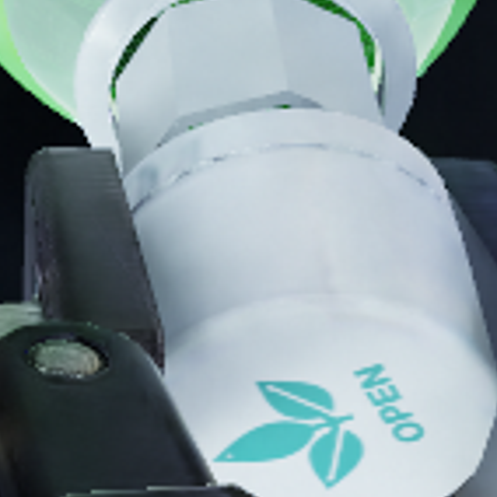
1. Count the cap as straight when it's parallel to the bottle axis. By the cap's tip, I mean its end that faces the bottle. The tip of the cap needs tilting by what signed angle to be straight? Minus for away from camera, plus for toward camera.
-7°
